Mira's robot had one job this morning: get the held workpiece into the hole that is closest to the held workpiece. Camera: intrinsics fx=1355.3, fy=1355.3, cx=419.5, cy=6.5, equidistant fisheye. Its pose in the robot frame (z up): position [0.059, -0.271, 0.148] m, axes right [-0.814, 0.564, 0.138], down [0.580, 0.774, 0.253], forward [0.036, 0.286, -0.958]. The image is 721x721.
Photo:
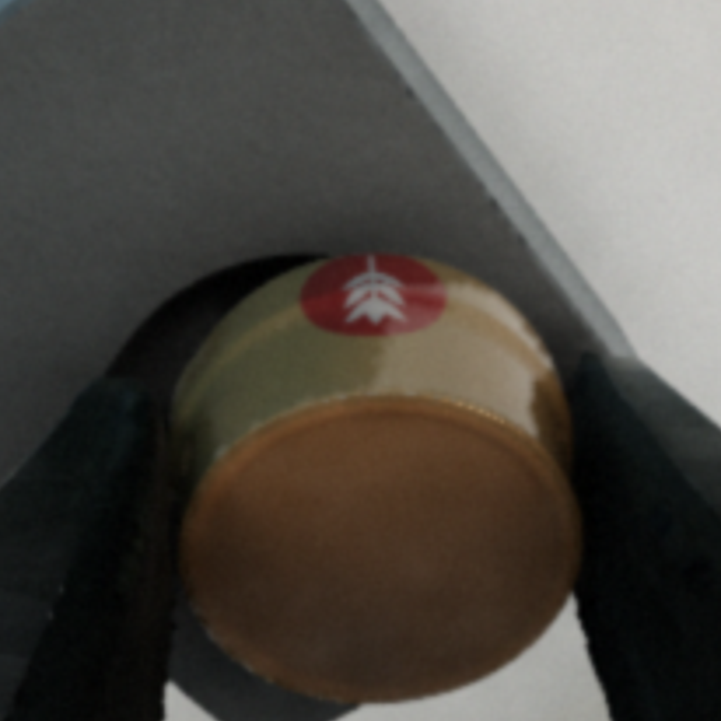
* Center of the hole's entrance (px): [299, 444]
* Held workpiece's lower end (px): [368, 423]
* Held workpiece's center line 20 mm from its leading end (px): [381, 553]
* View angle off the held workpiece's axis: 32 deg
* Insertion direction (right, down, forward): [-0.14, -0.25, 0.96]
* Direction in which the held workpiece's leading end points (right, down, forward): [-0.08, -0.25, 0.96]
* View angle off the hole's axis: 33 deg
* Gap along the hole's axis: 3 mm
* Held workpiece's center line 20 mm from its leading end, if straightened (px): [395, 553]
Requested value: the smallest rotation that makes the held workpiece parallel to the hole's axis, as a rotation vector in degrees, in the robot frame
[-2, -2, 0]
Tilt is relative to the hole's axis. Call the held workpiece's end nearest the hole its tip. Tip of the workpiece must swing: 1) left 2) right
1
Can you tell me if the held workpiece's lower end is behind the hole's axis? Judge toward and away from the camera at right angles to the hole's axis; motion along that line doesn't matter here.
No
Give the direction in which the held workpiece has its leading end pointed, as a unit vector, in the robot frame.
[-0.04, 0.04, -1.00]
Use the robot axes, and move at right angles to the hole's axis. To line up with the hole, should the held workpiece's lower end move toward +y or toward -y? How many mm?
0 mm
